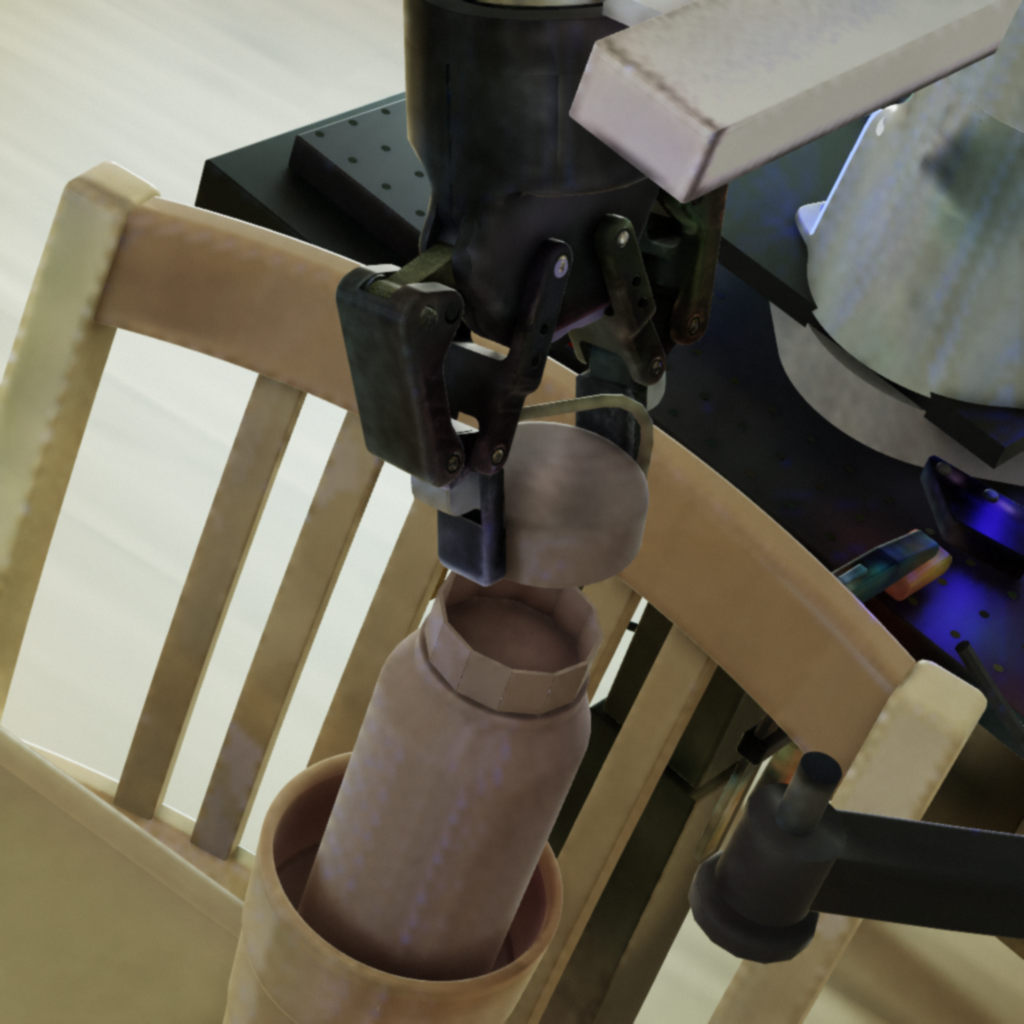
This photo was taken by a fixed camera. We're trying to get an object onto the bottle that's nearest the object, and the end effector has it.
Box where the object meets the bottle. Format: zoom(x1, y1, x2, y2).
zoom(250, 390, 750, 890)
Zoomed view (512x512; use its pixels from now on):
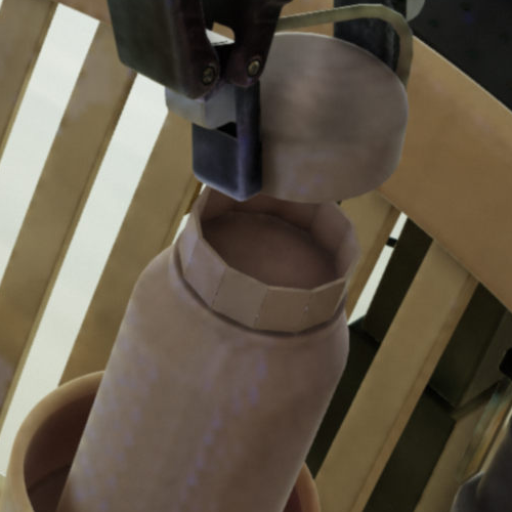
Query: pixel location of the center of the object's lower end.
(300, 140)
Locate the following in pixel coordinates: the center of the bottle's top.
(277, 229)
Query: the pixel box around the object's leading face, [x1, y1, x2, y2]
[199, 79, 401, 204]
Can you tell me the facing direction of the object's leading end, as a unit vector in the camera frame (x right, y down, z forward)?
[-0.11, 0.79, 0.60]
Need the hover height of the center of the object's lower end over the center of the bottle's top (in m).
0.0369 m
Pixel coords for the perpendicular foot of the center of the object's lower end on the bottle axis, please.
(312, 140)
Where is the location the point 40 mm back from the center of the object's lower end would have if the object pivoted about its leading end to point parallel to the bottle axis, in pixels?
(340, 37)
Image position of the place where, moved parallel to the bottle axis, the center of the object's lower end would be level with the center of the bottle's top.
(266, 229)
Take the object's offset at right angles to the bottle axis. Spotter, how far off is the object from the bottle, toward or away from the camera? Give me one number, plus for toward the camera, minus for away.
+1.8 mm
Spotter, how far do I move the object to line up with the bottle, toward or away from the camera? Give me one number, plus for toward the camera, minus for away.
-1.8 mm
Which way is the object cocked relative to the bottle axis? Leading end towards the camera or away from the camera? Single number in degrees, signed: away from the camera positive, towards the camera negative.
-1
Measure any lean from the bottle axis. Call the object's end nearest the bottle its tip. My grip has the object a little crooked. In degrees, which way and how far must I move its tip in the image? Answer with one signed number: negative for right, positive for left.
10°
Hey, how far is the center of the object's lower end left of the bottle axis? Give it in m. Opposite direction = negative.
0.0032
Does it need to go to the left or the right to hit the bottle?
right
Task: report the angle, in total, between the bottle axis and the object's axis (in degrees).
10°
